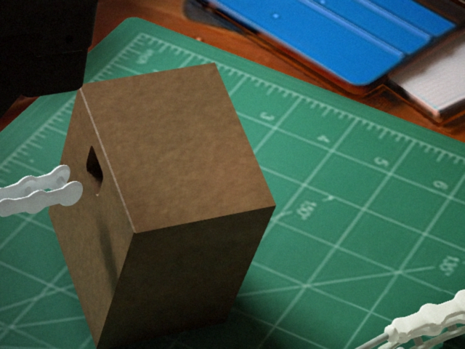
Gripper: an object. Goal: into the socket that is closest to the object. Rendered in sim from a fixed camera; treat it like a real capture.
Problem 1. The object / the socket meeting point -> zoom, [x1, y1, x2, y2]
[0, 110, 140, 250]
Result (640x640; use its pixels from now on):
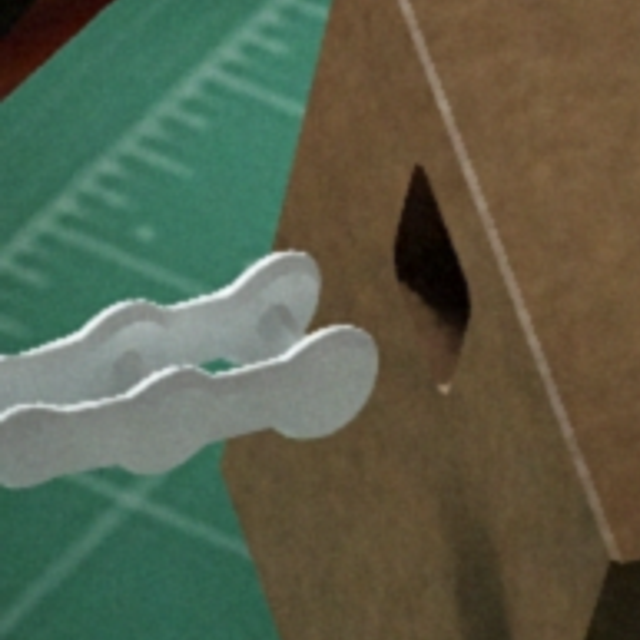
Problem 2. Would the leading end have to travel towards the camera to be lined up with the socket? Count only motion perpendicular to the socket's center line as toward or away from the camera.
Yes
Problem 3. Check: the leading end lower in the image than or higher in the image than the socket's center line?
Lower
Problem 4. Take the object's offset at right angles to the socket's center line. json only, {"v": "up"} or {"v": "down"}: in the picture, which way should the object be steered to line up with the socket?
{"v": "up"}
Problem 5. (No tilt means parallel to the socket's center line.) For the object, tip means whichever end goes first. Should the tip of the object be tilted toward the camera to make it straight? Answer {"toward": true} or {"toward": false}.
{"toward": true}
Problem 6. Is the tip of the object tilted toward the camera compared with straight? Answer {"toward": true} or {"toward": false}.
{"toward": false}
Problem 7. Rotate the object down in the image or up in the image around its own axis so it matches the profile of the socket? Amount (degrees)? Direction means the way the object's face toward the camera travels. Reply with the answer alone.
Down, 11 degrees
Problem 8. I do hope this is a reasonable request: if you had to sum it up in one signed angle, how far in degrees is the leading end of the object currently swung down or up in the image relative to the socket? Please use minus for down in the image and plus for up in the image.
+2°
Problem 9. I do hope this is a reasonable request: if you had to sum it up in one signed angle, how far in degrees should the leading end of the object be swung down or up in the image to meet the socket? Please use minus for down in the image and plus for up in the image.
-2°
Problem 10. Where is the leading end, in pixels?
(344, 335)
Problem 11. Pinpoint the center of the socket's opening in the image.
(431, 280)
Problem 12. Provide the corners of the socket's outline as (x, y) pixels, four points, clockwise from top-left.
(417, 151), (474, 302), (444, 408), (389, 260)
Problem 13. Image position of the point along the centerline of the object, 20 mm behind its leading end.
(98, 392)
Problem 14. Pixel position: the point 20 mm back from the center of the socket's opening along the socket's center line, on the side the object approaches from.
(156, 331)
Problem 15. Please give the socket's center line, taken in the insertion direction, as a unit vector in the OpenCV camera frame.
[0.91, -0.17, 0.37]
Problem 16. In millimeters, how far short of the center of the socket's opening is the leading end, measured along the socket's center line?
5.1 mm
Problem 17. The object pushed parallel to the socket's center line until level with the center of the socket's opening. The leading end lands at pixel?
(414, 323)
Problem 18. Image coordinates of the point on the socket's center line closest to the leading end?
(361, 293)
